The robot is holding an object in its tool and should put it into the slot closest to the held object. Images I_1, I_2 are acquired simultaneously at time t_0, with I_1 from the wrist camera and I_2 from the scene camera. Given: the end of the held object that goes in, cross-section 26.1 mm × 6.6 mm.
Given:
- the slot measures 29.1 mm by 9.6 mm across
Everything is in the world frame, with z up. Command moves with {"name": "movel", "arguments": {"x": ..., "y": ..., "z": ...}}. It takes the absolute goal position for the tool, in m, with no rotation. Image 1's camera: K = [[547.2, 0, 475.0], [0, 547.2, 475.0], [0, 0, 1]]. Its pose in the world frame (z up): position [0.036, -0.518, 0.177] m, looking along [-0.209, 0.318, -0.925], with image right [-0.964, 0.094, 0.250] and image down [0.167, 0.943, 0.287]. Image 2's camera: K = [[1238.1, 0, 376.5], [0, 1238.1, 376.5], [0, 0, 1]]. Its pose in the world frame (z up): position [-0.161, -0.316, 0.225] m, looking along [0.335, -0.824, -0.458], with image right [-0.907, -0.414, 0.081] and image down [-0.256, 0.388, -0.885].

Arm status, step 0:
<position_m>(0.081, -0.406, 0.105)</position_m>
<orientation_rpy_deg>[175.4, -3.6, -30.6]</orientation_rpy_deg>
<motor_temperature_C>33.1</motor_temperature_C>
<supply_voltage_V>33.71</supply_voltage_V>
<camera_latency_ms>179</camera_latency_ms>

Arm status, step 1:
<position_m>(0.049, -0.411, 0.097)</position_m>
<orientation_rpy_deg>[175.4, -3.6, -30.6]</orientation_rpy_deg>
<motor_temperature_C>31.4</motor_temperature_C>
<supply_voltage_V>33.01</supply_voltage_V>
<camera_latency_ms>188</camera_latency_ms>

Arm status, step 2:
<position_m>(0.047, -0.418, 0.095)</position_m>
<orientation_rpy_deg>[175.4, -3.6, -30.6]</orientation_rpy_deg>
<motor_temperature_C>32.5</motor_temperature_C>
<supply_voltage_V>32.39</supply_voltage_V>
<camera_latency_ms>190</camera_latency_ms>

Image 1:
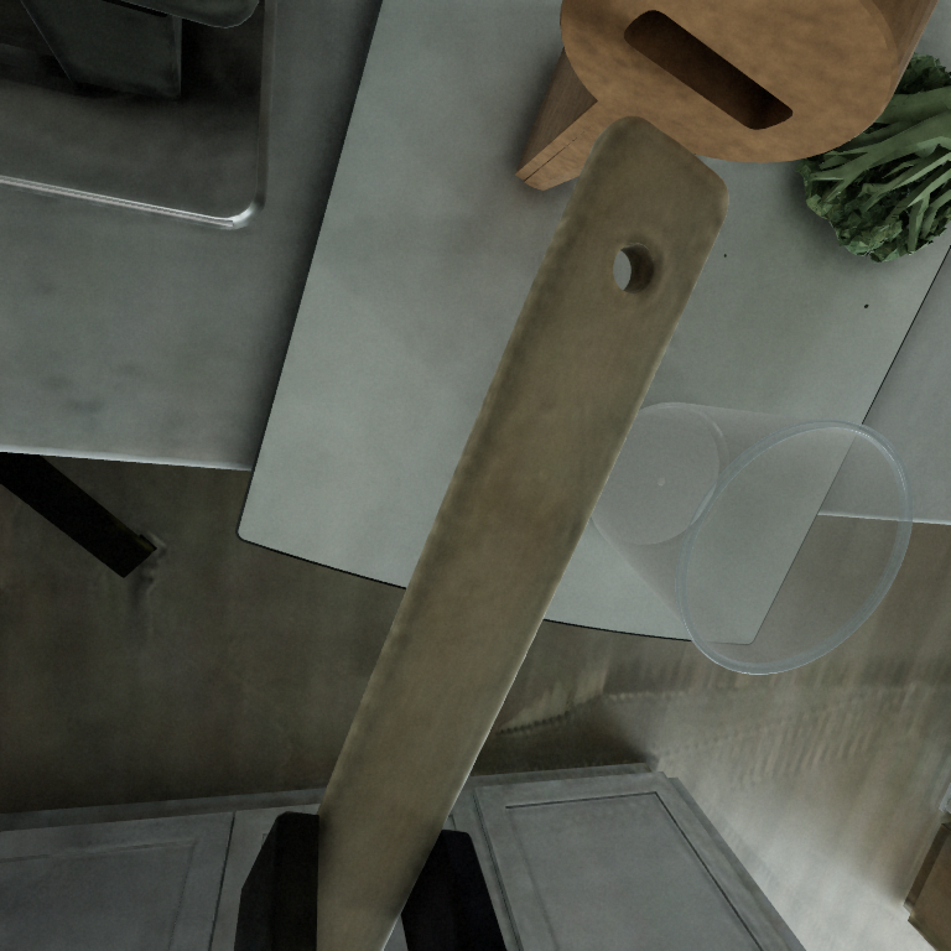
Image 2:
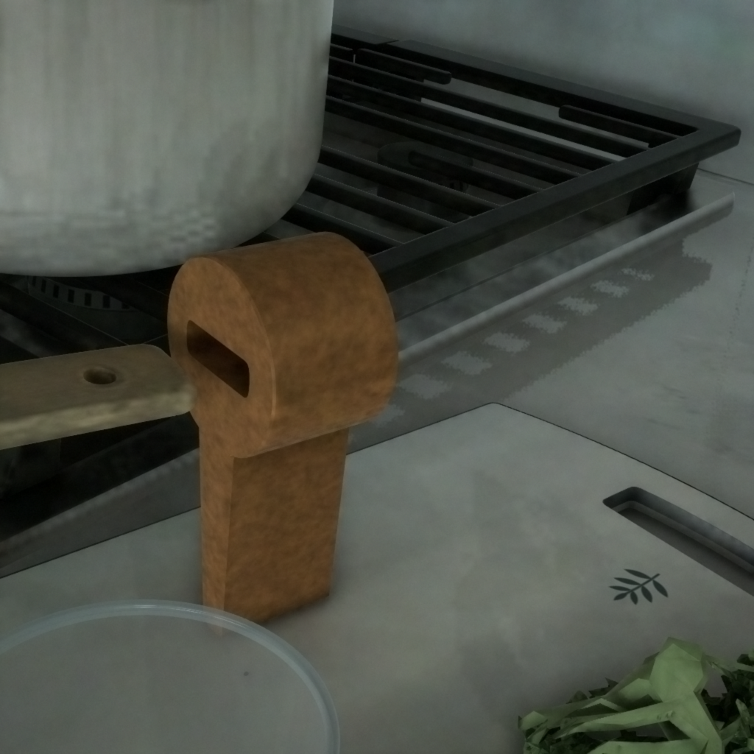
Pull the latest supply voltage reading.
32.39 V
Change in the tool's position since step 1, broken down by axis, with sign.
(-0.002, -0.007, -0.002)
